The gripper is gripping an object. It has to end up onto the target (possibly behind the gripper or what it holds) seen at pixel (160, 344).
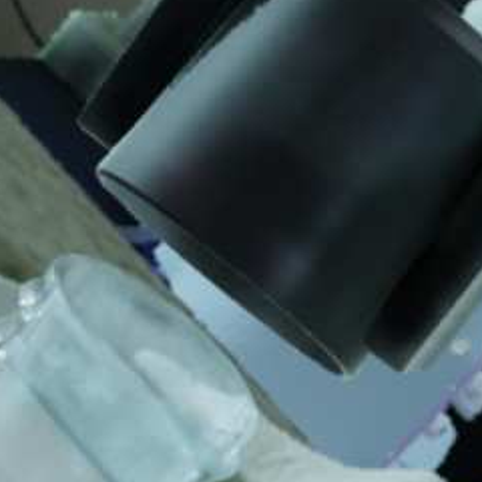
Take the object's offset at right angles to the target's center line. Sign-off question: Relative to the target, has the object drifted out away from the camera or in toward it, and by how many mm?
Out away from the camera, 3.1 mm
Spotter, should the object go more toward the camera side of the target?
Yes
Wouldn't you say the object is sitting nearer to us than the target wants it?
No
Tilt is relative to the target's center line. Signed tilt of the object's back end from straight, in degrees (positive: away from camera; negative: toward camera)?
+21.0°
